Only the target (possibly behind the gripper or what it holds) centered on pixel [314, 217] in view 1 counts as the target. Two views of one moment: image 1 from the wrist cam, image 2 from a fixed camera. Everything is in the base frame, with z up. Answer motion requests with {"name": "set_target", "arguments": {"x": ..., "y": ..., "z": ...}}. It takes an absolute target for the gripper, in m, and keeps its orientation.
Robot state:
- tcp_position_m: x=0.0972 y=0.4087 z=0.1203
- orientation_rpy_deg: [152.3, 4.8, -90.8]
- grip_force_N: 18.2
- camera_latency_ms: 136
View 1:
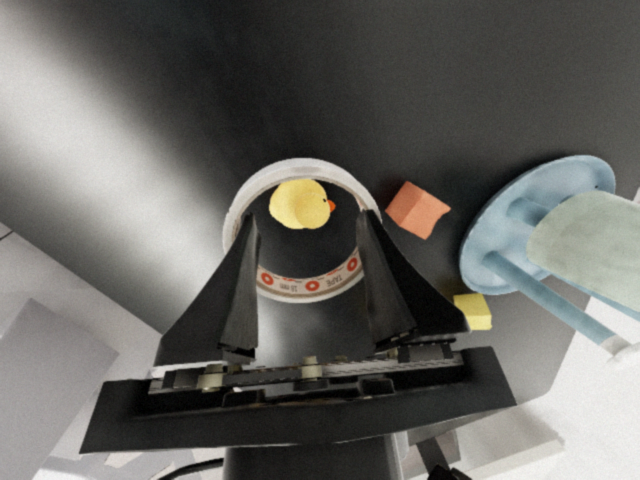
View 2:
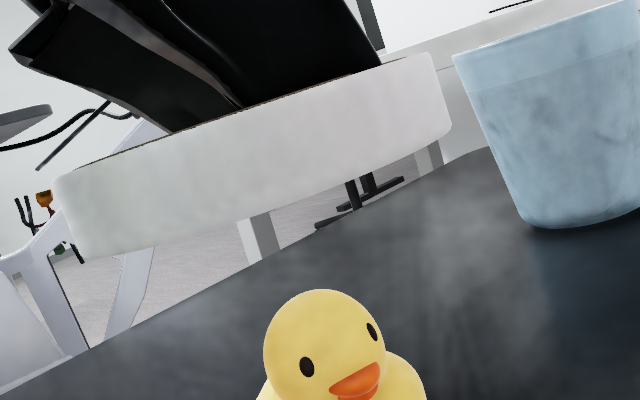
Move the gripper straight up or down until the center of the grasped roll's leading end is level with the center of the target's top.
{"name": "set_target", "arguments": {"x": 0.0972, "y": 0.4087, "z": 0.0950}}
